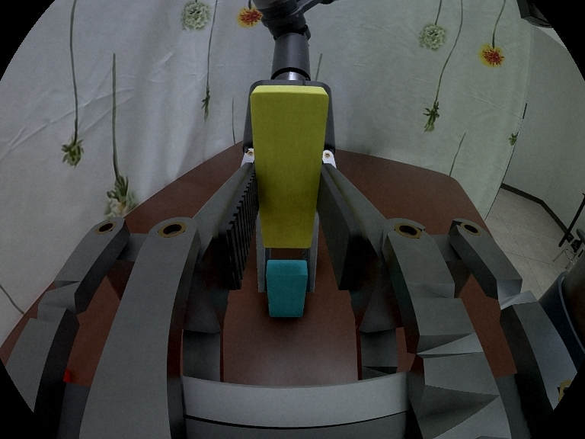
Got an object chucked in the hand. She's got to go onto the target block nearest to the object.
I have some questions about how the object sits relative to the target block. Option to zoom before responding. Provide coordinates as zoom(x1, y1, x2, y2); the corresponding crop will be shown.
zoom(140, 50, 440, 350)
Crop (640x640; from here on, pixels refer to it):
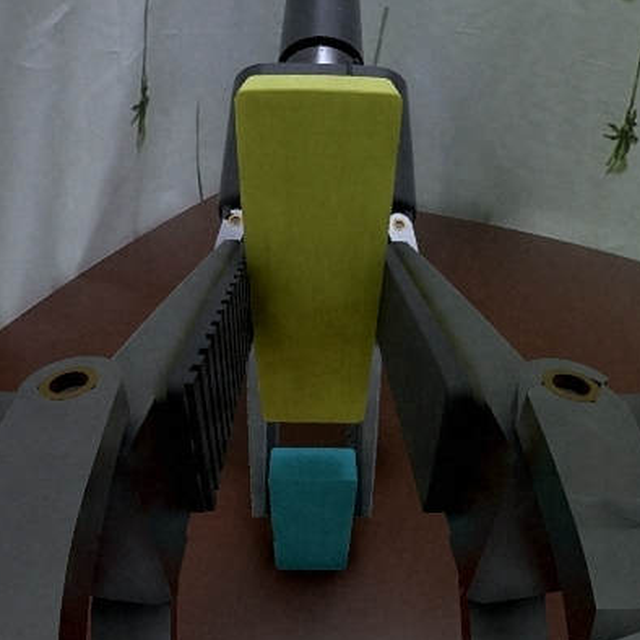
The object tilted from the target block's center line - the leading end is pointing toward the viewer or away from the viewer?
away
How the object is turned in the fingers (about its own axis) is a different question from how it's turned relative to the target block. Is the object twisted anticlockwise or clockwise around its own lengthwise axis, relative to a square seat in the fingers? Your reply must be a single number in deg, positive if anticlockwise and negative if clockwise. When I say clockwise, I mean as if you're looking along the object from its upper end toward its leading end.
-1
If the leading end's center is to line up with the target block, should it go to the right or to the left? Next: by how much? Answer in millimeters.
0 mm
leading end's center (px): (313,405)
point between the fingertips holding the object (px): (315,285)
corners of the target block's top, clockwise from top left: (271,446), (354,446), (357,479), (268,479)
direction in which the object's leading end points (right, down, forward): [-0.03, 0.70, 0.71]
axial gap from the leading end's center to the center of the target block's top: 26 mm
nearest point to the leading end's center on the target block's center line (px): (314,403)
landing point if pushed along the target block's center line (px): (312,464)
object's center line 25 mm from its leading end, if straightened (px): (314,332)
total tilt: 9 degrees
